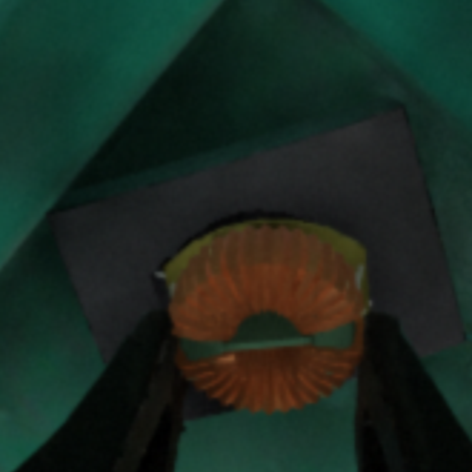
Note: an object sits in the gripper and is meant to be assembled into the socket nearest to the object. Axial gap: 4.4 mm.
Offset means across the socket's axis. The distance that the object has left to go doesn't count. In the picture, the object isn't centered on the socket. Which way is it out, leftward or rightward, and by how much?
Rightward, 1.0 mm
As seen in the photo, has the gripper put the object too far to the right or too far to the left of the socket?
It has put it too far to the right.
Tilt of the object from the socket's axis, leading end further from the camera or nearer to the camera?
nearer
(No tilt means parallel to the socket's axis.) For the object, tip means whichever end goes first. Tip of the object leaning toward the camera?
Yes
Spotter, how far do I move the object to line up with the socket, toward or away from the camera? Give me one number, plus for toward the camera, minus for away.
-2.2 mm
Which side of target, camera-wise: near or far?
Near.
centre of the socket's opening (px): [261, 294]
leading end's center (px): [266, 293]
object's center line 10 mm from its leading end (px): [264, 326]
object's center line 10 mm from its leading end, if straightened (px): [266, 317]
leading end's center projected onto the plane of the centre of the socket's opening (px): [267, 283]
